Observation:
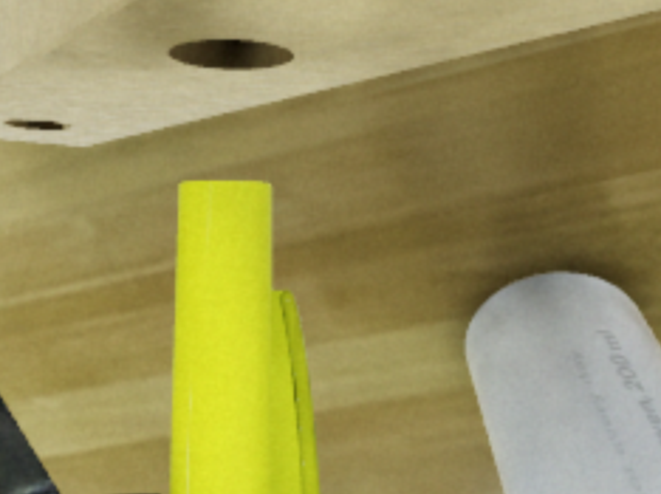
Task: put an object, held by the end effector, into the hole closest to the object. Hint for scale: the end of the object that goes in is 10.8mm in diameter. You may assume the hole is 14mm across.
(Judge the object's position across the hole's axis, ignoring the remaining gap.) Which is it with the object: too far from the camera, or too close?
Too far from the camera, 4.8 mm.
